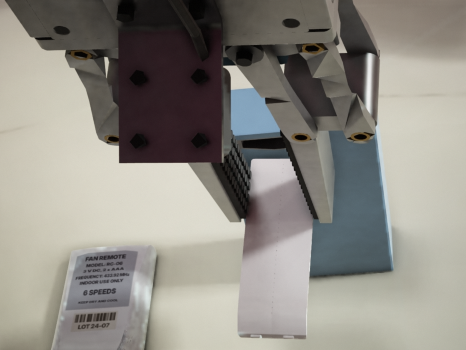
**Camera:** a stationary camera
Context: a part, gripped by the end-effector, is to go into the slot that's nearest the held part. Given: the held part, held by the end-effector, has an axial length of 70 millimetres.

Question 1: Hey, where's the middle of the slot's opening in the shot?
[277, 143]
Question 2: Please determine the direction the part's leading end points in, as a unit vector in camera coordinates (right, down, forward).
[0.08, -0.92, 0.38]
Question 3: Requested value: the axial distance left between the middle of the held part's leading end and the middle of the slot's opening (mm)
9.0 mm
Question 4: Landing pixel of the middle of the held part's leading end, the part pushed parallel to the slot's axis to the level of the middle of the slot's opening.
[284, 143]
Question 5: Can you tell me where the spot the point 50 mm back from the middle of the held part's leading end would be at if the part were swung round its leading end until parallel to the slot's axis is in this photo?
[281, 261]
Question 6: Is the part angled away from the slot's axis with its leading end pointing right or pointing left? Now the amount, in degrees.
right, 2.0 degrees
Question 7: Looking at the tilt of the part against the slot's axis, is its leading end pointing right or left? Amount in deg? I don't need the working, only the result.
right, 2.0 degrees
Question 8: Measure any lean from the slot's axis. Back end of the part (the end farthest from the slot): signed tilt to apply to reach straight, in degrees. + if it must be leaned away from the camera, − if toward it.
-20.5°
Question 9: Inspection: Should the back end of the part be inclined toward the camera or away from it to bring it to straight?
The back end should be inclined 20.5° toward the camera.
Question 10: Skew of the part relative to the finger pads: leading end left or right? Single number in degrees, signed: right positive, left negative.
0.0
